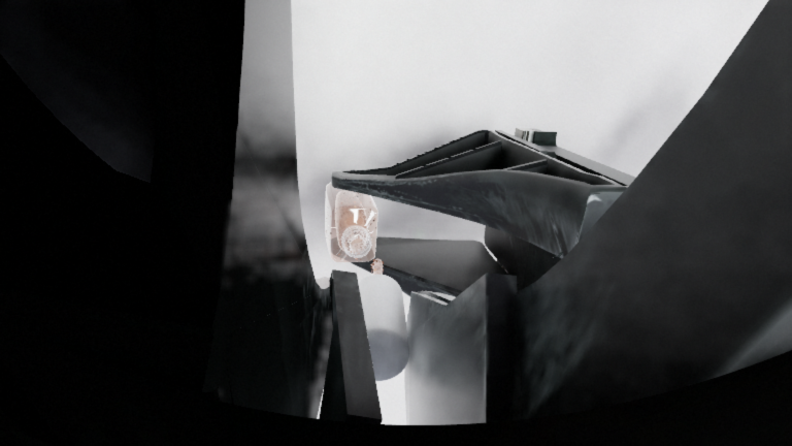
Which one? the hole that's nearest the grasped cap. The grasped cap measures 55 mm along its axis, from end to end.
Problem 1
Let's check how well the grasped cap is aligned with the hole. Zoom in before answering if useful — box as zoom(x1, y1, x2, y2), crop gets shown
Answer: zoom(310, 200, 430, 320)
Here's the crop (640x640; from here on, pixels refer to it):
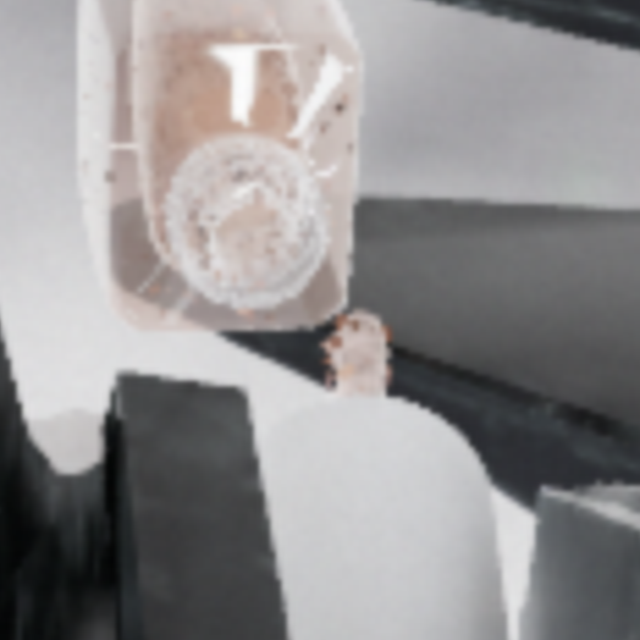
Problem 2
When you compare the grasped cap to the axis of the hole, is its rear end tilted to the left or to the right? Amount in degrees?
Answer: 8° left
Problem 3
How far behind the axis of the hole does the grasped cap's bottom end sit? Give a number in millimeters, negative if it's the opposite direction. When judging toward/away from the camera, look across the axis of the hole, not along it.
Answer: -1.2
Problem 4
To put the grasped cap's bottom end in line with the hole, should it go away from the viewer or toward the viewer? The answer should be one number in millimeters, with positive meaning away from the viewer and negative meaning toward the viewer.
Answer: 1.2
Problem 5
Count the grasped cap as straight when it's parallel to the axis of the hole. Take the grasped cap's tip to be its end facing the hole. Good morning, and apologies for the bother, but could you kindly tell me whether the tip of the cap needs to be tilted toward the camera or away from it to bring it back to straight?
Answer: Toward
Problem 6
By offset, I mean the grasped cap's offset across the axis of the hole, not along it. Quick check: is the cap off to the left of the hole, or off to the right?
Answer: It's off to the right.
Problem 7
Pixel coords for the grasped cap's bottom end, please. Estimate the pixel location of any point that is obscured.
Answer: [357, 335]
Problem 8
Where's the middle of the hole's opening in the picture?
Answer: [254, 245]
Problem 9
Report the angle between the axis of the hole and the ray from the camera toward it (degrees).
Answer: 24
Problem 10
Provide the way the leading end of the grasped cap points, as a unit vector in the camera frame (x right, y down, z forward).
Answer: [-0.04, -0.32, 0.95]
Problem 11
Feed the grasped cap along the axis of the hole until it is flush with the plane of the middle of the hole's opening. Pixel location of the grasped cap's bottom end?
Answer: [310, 211]
